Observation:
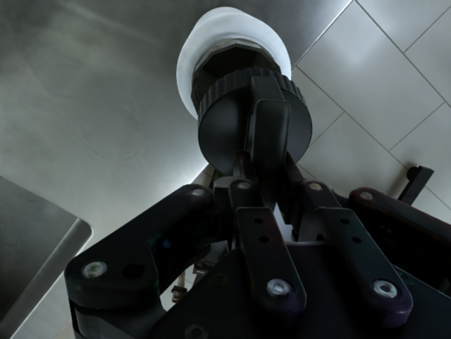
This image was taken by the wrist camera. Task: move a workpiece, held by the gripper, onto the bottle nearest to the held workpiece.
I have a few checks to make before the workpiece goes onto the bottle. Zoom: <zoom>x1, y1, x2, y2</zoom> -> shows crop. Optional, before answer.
<zoom>110, 0, 370, 260</zoom>
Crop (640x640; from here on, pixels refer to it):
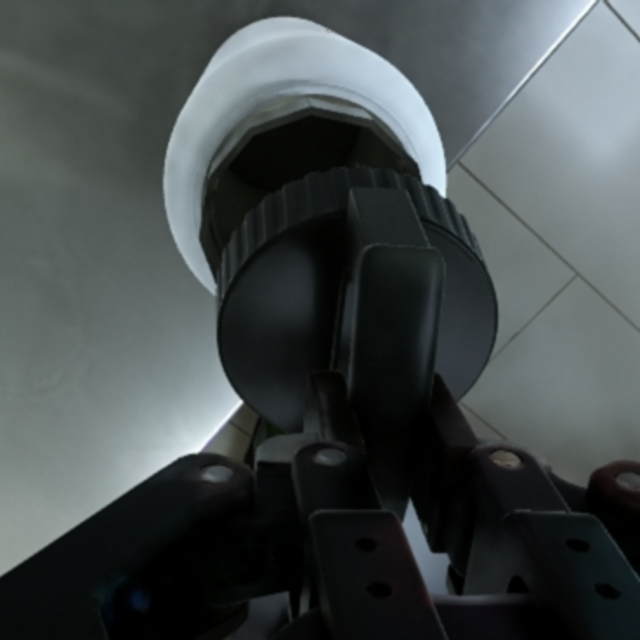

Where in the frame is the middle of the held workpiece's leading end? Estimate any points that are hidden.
[348, 293]

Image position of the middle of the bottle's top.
[315, 231]

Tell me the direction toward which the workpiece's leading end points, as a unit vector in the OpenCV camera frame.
[-0.04, -0.64, 0.76]

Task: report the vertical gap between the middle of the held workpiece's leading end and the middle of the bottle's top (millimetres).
13.3 mm

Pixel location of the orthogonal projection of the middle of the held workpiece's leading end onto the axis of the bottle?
[319, 246]

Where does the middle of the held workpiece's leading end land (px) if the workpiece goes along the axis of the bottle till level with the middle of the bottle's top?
[343, 277]

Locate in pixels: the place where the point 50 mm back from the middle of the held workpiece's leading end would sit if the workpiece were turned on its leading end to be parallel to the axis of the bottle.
[374, 375]

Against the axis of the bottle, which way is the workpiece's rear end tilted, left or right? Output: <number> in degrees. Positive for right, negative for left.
-3

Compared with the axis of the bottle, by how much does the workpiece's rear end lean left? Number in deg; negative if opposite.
3

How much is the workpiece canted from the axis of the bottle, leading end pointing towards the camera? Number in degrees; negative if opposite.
11

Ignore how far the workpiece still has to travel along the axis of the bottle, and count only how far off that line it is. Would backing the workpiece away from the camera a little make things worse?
Yes

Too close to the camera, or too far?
Too far.
